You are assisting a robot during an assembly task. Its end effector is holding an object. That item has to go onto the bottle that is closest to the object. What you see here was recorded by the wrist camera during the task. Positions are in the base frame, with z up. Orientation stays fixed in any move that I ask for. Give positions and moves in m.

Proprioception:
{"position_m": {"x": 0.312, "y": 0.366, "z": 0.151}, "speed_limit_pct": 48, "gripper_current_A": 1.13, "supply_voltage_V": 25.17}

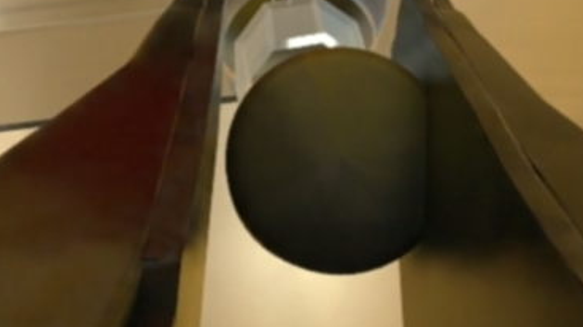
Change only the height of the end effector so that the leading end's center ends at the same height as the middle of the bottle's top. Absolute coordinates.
{"x": 0.312, "y": 0.366, "z": 0.139}

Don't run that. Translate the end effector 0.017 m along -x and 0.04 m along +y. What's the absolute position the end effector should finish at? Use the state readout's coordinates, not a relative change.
{"x": 0.295, "y": 0.406, "z": 0.151}
